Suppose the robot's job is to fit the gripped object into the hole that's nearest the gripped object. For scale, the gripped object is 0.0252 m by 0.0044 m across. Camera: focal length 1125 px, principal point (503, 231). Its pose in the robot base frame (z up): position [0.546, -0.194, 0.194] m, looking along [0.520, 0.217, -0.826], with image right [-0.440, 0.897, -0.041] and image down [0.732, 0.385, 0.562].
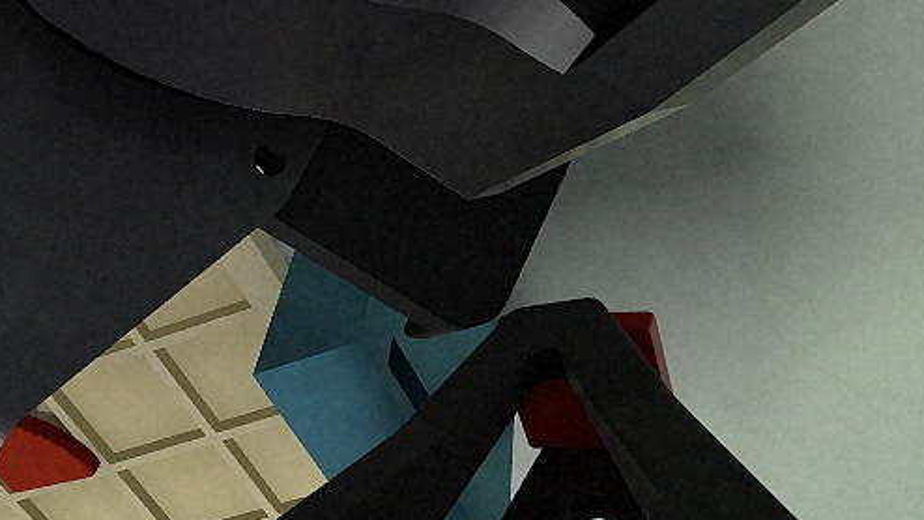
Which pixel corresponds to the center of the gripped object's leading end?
(513, 384)
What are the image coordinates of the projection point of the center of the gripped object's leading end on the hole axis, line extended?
(520, 382)
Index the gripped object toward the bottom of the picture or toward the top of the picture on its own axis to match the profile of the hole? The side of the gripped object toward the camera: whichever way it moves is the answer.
down
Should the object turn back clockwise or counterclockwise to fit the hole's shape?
counterclockwise
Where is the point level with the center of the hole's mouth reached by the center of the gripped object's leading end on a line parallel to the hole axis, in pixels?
(418, 412)
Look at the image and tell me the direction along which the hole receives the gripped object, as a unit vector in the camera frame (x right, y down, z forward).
[-0.92, 0.30, 0.25]
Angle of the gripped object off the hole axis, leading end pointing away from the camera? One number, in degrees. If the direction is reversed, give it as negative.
6
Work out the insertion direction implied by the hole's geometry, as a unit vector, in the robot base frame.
[0.76, -0.65, 0.00]
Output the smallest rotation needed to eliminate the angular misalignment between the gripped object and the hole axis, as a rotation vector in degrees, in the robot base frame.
[-9, -11, 8]
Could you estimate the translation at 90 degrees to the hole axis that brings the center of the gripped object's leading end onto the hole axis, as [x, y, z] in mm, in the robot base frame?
[1.7, 2.0, -3.1]
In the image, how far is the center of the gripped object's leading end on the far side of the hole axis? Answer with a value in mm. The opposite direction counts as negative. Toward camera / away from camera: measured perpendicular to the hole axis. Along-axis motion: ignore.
-4
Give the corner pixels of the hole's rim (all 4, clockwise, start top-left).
(393, 336), (462, 450), (459, 480), (387, 365)
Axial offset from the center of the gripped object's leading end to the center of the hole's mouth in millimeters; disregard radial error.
17 mm
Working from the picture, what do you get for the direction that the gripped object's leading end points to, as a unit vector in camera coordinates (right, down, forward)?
[-0.93, 0.05, 0.37]
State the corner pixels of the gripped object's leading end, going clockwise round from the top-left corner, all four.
(497, 314), (535, 431), (529, 449), (489, 332)
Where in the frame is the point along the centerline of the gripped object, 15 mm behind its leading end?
(602, 384)
